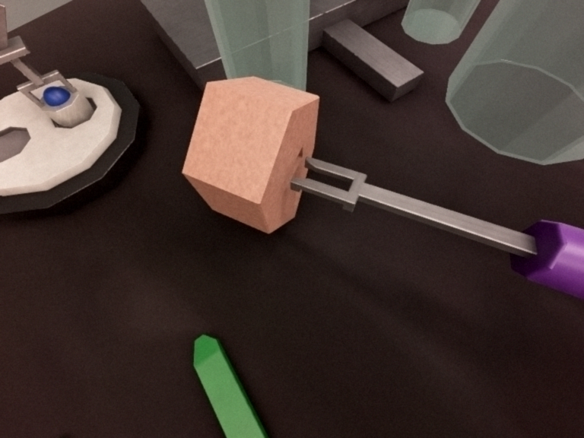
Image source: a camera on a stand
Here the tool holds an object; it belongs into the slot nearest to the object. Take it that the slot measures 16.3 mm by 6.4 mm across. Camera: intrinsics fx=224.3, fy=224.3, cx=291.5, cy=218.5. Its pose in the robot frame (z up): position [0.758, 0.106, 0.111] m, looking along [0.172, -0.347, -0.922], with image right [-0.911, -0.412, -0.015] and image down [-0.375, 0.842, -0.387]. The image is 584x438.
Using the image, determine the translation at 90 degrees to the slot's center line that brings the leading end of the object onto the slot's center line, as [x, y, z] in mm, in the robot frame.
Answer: [0.0, -0.7, -0.3]
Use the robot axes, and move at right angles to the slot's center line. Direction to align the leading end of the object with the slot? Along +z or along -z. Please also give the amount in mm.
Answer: 0.3 mm -z
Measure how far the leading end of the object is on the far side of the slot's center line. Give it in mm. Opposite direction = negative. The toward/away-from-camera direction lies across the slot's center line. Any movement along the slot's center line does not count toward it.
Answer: -0.6
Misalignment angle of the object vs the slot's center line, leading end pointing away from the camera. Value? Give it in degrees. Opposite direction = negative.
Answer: 4
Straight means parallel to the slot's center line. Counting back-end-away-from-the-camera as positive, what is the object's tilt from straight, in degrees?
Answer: -4 degrees
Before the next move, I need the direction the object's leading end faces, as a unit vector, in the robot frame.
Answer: [1.00, -0.01, -0.08]
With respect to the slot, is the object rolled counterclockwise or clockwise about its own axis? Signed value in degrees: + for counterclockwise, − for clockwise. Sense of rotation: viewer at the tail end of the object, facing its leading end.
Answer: -12
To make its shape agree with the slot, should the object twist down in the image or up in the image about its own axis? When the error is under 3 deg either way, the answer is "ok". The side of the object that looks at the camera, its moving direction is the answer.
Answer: down
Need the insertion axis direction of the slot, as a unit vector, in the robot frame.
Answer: [1.00, 0.00, 0.00]
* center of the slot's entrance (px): (293, 169)
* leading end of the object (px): (298, 172)
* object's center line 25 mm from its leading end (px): (369, 195)
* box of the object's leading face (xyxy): [289, 155, 306, 189]
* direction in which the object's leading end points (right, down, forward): [-0.90, -0.35, 0.25]
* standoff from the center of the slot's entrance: 2.3 mm
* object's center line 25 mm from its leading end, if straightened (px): (368, 198)
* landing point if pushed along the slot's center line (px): (292, 170)
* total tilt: 5 deg
